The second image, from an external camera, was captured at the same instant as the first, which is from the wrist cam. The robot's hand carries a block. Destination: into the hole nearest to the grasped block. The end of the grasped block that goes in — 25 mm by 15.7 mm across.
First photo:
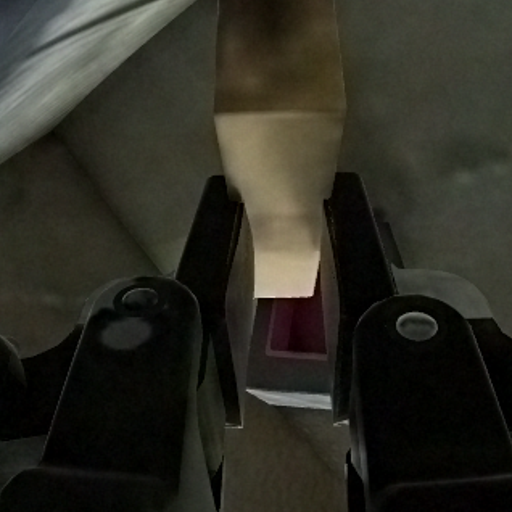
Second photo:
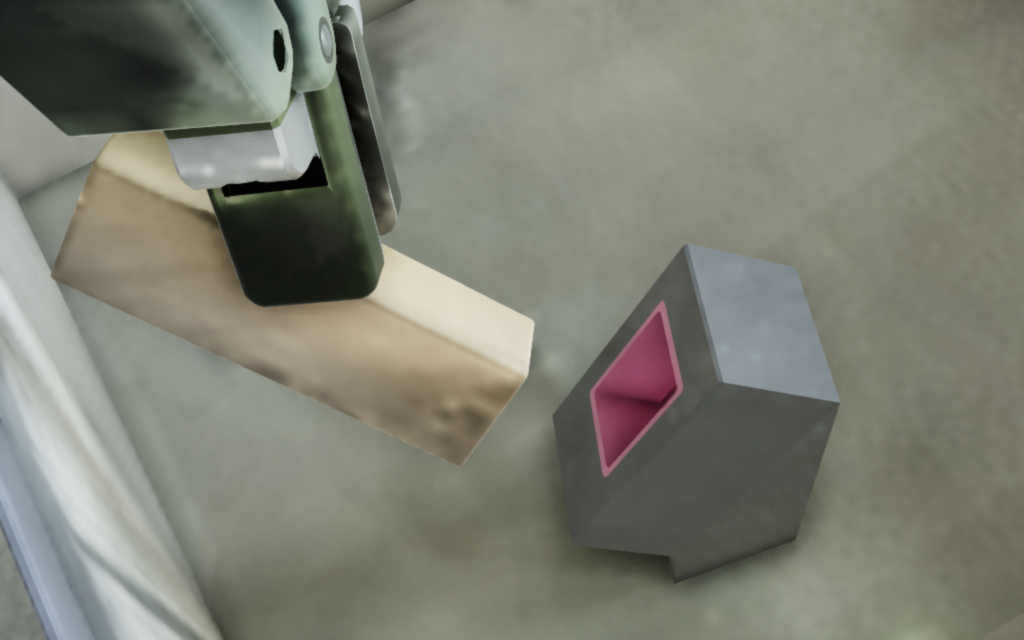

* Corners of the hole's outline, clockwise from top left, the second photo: [659, 309], [678, 389], [607, 469], [593, 392]
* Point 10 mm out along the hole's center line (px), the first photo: [295, 293]

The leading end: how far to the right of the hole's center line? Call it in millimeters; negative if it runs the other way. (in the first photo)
0.0
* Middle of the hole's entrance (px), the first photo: [305, 306]
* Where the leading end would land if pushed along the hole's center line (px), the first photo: [305, 286]
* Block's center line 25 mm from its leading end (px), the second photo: [368, 333]
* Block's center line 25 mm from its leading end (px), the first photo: [275, 204]
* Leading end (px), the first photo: [279, 249]
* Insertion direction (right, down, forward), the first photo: [0.29, 0.47, 0.83]
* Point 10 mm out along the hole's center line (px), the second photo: [582, 382]
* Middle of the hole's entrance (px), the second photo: [633, 391]
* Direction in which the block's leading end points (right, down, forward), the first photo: [0.01, 0.40, 0.92]
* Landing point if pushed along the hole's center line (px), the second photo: [618, 413]

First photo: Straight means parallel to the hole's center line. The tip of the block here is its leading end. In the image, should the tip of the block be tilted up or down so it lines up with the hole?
down

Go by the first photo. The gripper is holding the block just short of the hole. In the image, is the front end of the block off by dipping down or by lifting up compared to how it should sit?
up
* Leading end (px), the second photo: [498, 394]
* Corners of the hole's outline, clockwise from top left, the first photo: [283, 262], [340, 263], [330, 354], [269, 350]

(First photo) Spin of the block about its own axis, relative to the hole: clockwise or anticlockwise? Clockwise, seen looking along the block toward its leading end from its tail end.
Anticlockwise

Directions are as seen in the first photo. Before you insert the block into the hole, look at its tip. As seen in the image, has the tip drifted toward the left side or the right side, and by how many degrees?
The left side, 16 degrees

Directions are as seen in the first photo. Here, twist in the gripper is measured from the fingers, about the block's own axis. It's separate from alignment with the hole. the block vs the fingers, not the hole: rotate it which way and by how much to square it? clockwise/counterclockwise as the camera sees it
clockwise, 2°

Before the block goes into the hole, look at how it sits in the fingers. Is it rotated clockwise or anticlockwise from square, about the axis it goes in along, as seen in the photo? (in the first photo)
It's rotated anticlockwise from square.

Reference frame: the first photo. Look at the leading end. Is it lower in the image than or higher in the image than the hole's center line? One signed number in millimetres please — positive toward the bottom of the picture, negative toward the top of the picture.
-6.1

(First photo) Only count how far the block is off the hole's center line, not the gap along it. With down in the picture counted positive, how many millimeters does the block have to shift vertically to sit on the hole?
6.1 mm

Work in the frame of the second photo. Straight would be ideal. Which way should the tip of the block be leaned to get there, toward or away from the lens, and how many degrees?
Away from the lens, 8°
